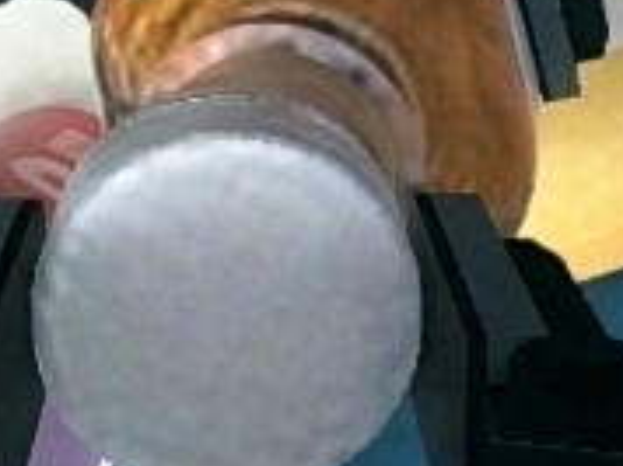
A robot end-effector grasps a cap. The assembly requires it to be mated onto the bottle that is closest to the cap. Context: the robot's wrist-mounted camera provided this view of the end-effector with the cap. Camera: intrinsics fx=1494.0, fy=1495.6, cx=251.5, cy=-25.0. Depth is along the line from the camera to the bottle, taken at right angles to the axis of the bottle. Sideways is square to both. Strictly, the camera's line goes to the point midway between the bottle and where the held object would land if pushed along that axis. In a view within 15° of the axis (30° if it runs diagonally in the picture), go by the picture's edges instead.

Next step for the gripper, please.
Swing the cap's back end 11 deg left and 6 deg to the far side, pivoting on its leading end. Then slide it straight on.

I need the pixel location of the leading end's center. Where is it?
(227, 258)

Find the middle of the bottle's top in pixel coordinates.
(257, 201)

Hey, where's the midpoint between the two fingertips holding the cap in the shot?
(227, 305)

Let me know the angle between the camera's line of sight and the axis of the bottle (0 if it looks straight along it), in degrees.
23

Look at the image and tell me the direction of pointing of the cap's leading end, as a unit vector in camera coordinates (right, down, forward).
[-0.02, -0.20, 0.98]

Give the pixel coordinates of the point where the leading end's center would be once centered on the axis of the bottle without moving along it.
(225, 258)

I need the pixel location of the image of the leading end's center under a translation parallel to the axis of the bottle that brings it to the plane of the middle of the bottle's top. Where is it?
(259, 201)
